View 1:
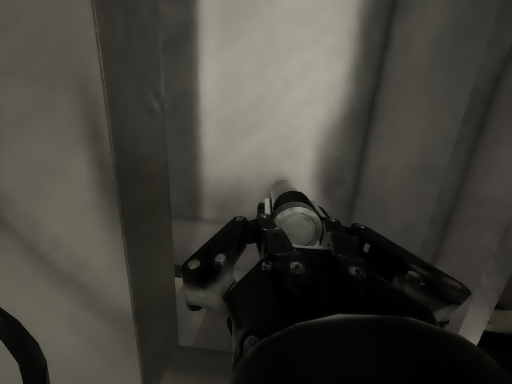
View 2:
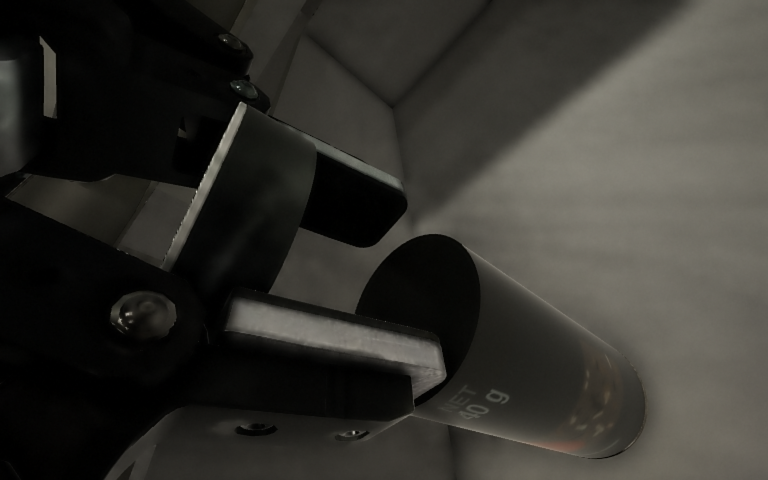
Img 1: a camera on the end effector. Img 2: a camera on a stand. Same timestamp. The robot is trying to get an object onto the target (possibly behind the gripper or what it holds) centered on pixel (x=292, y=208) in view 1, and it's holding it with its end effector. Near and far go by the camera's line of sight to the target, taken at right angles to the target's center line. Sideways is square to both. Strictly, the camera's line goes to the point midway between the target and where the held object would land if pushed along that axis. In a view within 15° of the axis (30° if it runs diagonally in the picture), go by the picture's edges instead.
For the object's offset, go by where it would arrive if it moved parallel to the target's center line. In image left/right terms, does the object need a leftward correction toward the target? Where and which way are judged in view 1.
No
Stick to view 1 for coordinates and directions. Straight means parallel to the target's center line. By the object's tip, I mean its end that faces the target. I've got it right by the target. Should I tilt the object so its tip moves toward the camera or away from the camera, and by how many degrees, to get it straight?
Tip away from the camera, 4.3°
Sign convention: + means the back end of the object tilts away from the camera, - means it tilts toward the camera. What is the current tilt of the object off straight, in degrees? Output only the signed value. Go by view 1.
+4.3
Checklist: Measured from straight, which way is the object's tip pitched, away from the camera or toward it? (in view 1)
The tip is pitched 4.3° toward the camera.
